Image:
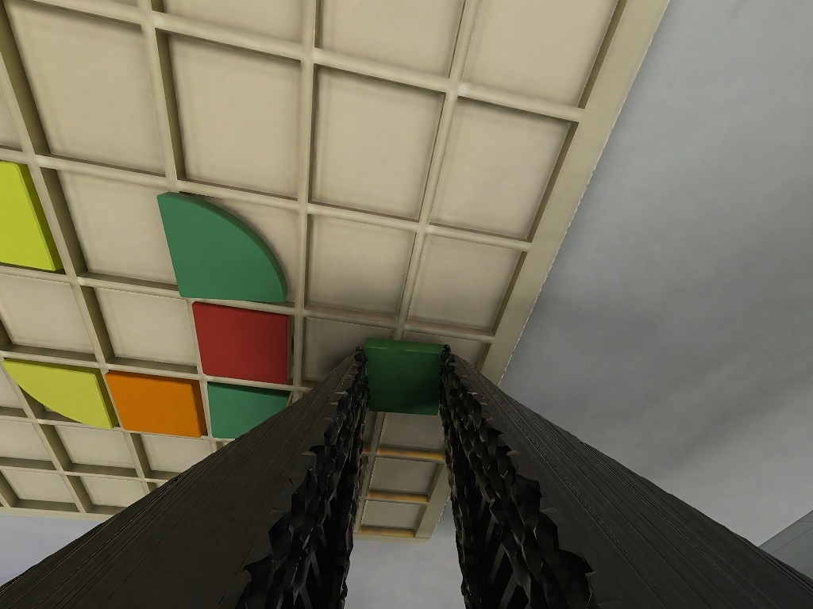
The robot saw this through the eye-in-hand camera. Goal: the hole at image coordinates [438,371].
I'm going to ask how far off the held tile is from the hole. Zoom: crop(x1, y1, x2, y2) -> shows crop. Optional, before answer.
crop(250, 250, 530, 530)
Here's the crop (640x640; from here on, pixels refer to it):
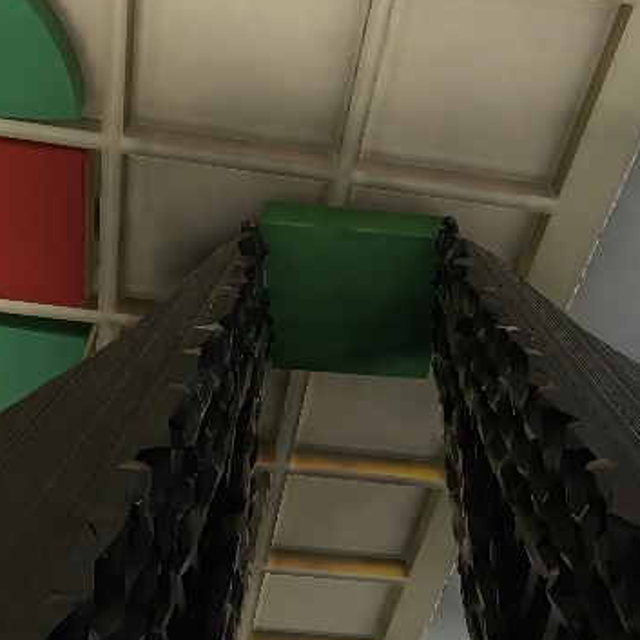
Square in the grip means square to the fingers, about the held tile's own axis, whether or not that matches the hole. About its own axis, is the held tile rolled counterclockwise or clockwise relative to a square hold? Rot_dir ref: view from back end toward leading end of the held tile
clockwise
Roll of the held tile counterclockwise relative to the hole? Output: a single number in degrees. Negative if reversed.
3.6
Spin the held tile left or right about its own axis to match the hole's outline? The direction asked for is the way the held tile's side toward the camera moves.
right
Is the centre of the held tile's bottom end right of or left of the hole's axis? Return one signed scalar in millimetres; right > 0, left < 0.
-11.2
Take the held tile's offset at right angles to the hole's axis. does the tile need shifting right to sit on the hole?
yes
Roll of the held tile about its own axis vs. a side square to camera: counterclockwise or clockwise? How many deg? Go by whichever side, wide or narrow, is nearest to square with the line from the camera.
clockwise, 7.5°
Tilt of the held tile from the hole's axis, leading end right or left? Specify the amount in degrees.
left, 0.3°
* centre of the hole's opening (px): (429,278)
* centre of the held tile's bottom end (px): (350,283)
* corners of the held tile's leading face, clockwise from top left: (263,199), (457,216), (425,355), (253,343)
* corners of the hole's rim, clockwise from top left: (351,183), (552,213), (495,359), (317,337)
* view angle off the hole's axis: 41.2°
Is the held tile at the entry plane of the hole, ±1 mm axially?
yes
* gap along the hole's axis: 0.5 mm
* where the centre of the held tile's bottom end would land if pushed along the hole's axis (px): (350,280)
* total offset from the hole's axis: 11.2 mm
